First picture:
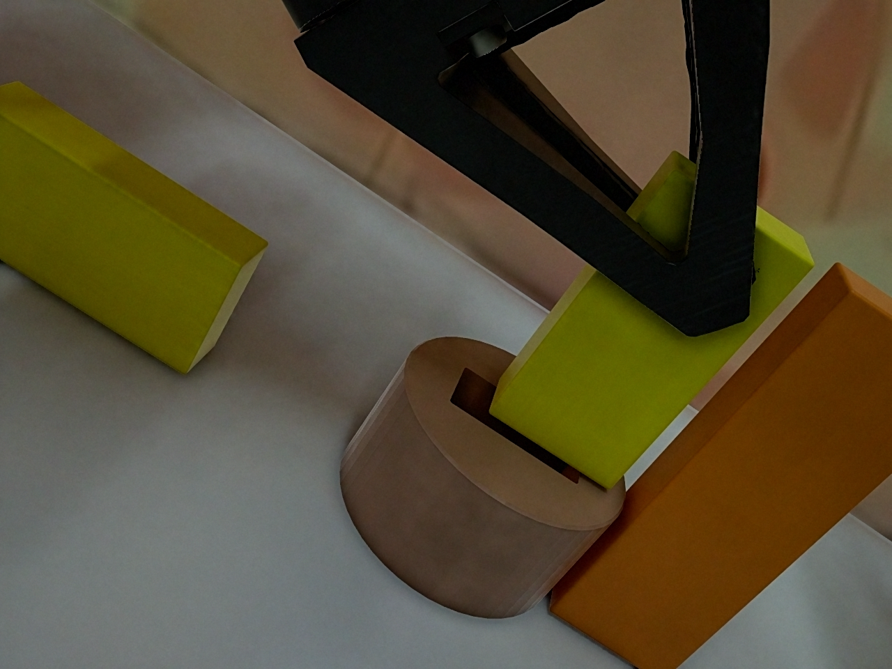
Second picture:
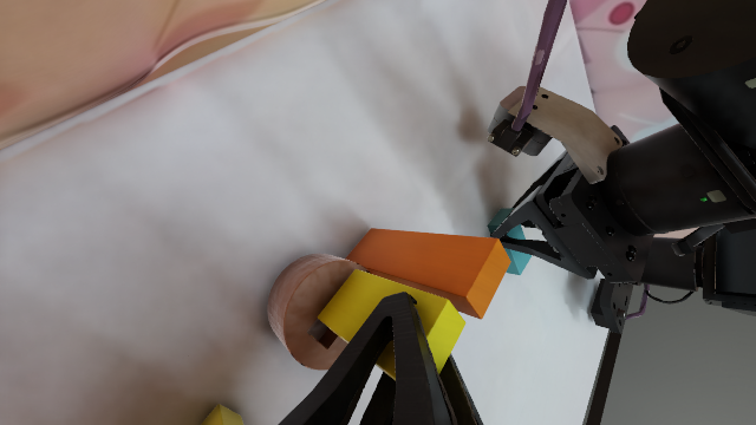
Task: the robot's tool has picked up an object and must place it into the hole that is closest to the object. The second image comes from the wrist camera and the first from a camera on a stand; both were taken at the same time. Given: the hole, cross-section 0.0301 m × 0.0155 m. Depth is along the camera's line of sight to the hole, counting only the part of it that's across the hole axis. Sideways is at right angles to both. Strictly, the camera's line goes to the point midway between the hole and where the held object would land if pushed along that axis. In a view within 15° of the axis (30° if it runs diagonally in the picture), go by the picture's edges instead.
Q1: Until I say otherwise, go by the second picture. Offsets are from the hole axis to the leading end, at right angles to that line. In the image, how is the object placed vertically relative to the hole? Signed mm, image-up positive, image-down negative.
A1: +7.3 mm

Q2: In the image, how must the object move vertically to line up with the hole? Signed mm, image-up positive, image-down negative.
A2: -7.3 mm

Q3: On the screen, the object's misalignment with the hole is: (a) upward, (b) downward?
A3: (a) upward
